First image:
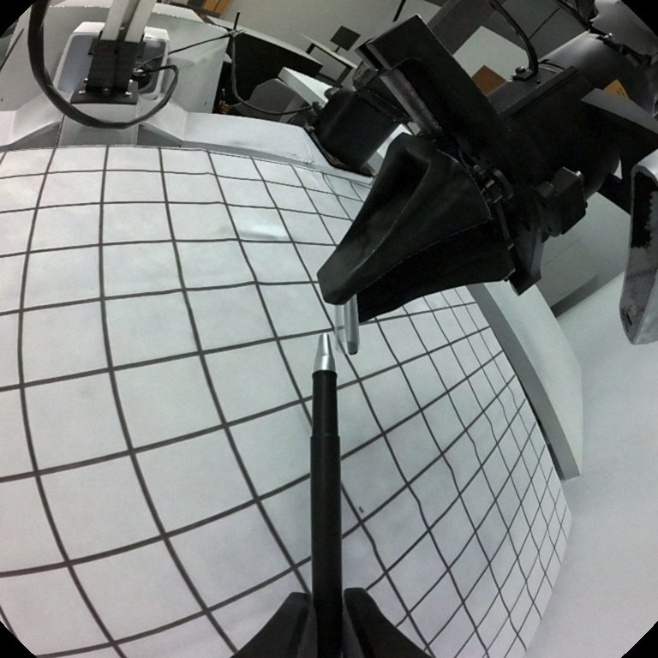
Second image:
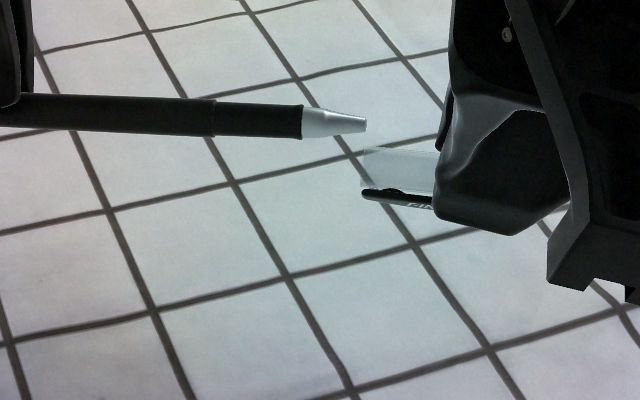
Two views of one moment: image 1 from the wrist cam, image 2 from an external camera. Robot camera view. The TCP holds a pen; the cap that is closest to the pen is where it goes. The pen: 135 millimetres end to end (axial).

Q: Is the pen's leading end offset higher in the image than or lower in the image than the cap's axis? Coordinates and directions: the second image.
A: higher
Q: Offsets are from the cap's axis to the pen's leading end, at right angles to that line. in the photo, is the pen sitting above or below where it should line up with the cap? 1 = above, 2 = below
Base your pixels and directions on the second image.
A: 1
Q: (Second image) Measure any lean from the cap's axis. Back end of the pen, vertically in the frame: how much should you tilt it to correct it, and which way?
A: 3.0°, up
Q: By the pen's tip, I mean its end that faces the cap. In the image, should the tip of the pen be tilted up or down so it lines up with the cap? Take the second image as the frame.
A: down
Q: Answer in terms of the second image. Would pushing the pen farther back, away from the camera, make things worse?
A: Yes
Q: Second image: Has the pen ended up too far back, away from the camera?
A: Yes
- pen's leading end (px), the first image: [324, 335]
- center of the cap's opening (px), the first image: [347, 347]
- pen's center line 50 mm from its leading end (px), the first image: [325, 479]
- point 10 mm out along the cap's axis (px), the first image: [349, 370]
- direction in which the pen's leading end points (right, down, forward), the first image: [-0.01, -0.85, 0.53]
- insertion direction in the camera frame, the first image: [-0.01, -0.82, 0.58]
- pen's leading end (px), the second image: [366, 124]
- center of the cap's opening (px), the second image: [362, 166]
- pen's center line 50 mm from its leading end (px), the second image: [161, 116]
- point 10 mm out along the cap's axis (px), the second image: [319, 162]
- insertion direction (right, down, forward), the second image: [0.99, 0.10, -0.08]
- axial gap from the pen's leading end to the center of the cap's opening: 0 mm
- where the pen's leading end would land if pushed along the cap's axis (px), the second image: [368, 125]
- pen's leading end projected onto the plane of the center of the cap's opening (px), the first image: [324, 334]
